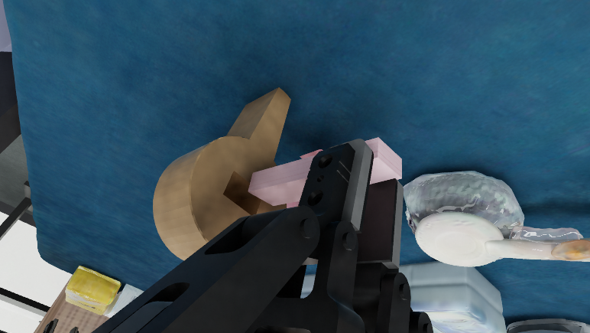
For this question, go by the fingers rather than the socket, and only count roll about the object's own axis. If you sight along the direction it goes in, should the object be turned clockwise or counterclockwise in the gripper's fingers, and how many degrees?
Clockwise, 10 degrees
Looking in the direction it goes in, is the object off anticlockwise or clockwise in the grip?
anticlockwise
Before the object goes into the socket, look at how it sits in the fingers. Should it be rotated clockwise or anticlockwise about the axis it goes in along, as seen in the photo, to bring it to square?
It should be rotated clockwise.
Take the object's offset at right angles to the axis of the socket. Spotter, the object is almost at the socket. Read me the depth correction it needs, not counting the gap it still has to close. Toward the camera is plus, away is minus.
+11.0 mm
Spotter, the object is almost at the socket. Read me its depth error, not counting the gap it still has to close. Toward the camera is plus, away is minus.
-11.0 mm
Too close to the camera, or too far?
Too far.
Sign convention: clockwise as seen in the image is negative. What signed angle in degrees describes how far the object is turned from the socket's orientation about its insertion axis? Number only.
9
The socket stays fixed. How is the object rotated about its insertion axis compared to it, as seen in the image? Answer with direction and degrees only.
counterclockwise 9 degrees
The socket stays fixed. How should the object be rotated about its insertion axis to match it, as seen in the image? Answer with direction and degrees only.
clockwise 9 degrees
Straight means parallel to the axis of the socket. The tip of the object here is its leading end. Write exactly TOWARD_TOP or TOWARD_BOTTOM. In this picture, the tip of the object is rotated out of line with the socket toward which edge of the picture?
TOWARD_TOP
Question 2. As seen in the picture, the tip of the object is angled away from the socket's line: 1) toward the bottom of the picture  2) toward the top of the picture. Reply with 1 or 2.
2
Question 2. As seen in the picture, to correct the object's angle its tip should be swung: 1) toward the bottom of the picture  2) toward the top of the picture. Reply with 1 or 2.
1
